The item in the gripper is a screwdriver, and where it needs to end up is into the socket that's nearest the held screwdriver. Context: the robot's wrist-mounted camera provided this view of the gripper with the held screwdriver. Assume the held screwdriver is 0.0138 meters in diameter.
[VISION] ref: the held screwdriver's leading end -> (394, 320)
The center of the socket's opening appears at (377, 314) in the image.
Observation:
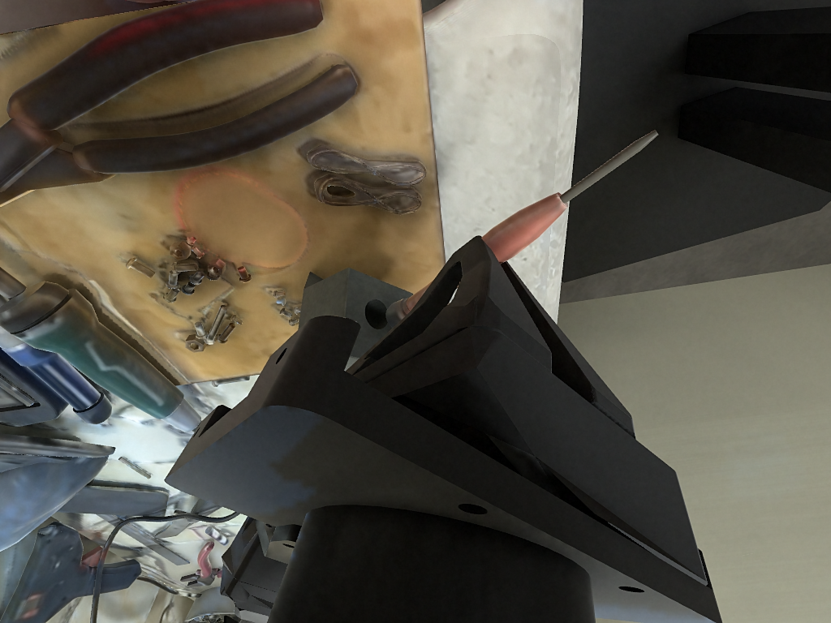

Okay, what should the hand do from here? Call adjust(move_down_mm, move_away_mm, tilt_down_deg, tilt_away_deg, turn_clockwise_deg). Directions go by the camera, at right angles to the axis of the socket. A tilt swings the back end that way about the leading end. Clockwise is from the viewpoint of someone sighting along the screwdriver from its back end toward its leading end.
adjust(-5.1, -6.4, 14, 1, 0)
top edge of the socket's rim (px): (372, 299)
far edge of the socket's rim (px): (387, 311)
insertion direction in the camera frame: [-0.72, 0.21, 0.67]
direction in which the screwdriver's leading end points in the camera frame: [-0.61, 0.43, 0.67]
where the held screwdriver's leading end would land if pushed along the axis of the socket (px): (389, 321)
